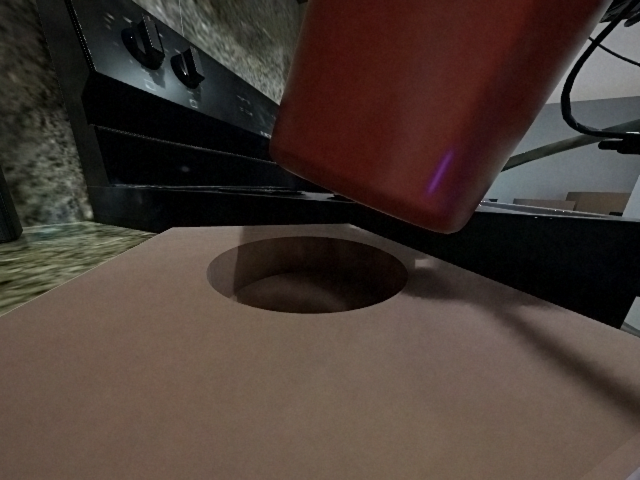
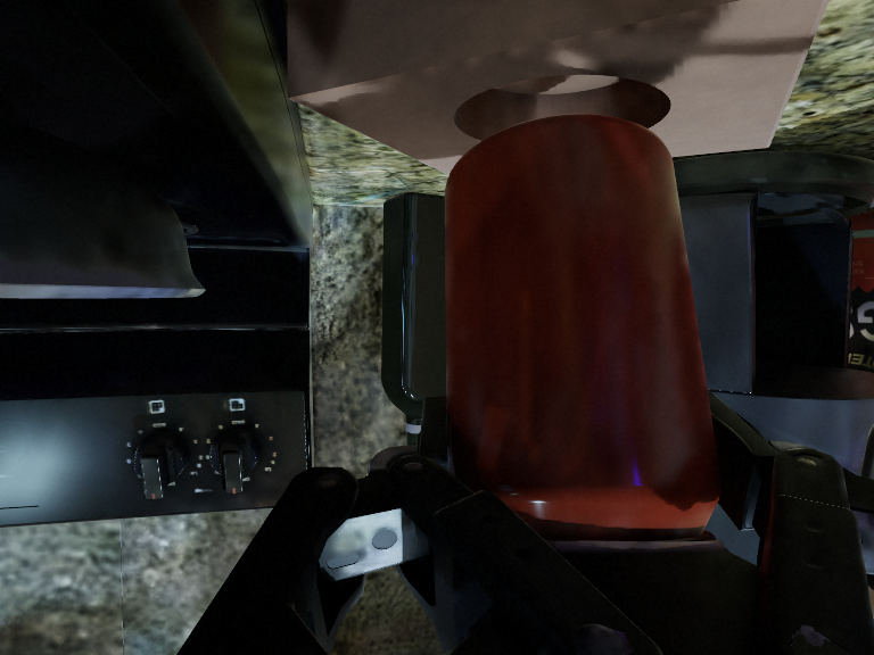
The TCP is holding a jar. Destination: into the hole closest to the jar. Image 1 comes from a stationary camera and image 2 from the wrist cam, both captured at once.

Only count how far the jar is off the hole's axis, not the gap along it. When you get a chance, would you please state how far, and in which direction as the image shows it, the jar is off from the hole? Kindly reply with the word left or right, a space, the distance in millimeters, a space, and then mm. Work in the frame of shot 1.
right 17.5 mm

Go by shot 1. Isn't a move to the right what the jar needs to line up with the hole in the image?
No

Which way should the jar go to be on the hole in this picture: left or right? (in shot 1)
left

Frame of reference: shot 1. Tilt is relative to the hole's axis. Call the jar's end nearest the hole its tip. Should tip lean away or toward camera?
toward

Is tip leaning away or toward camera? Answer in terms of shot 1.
away

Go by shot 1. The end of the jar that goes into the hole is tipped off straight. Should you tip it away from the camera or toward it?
toward

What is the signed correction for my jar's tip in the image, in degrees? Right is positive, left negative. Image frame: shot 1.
20°

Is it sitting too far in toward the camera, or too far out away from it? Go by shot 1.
Too far out away from it

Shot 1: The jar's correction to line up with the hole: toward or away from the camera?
Toward
